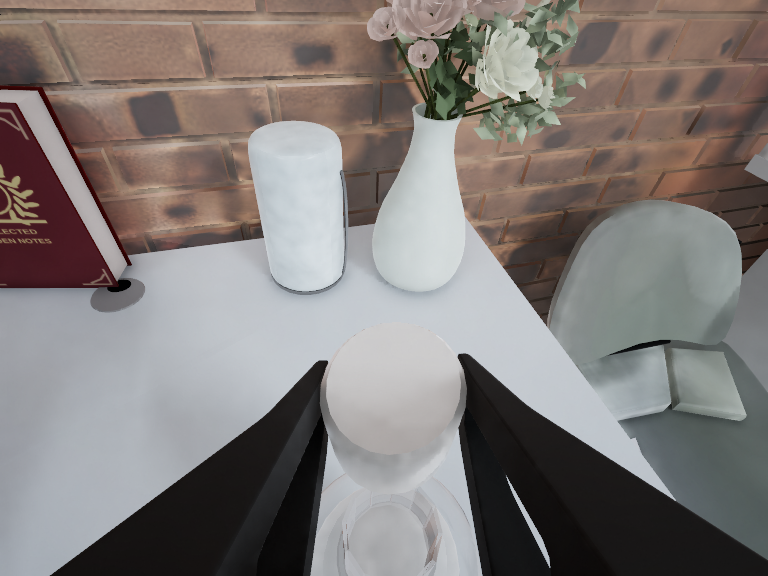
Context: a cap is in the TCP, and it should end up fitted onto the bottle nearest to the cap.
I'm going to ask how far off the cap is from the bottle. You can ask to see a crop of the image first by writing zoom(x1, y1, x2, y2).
zoom(190, 236, 530, 576)
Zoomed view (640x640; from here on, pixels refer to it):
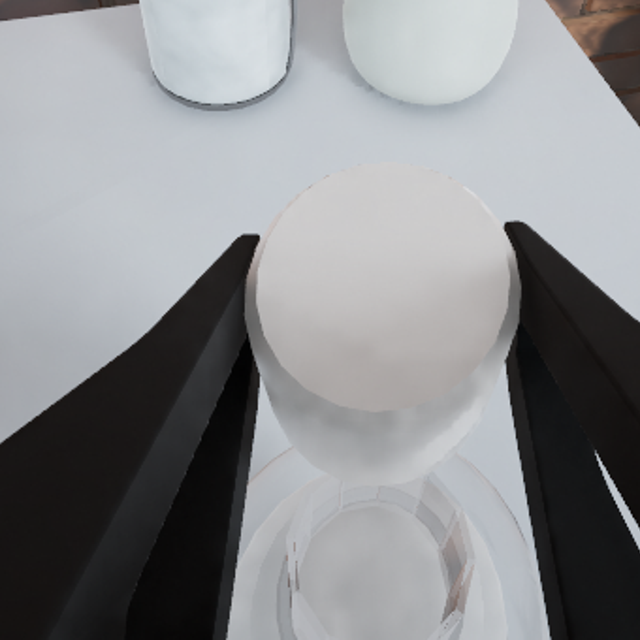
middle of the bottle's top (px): (380, 548)
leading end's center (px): (381, 354)
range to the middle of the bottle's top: 14.9 cm
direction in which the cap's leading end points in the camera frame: [0.01, 0.61, 0.79]
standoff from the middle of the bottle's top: 0.0328 m
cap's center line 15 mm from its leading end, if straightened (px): (388, 304)
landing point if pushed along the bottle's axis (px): (368, 437)

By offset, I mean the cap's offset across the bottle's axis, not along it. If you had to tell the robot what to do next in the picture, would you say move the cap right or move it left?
I'd say move it right.

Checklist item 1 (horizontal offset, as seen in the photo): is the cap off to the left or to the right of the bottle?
Left

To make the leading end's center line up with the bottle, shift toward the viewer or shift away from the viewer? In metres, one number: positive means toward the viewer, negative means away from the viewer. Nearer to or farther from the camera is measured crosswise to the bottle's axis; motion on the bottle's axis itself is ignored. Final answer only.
0.0177

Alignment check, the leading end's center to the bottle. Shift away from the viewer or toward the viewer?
toward

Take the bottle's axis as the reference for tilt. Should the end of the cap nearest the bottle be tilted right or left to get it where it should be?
left

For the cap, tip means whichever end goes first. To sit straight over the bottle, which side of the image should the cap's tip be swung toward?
Left

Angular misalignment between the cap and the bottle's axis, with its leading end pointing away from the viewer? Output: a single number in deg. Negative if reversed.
9
